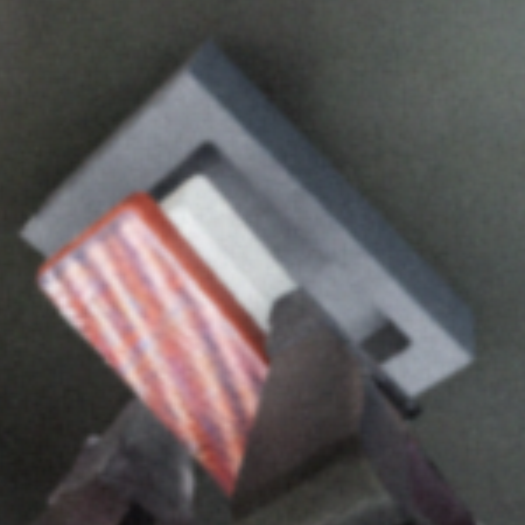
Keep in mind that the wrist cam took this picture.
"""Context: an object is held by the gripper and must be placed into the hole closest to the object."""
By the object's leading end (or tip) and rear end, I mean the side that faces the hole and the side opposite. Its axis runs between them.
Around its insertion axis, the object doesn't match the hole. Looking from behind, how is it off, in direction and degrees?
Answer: Clockwise by 4°
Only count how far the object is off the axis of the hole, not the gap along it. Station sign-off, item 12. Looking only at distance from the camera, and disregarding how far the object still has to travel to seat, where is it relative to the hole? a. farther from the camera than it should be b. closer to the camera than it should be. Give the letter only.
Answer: b
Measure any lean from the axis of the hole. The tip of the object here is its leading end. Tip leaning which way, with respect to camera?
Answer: Away from the camera.
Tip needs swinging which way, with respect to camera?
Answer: Toward the camera.
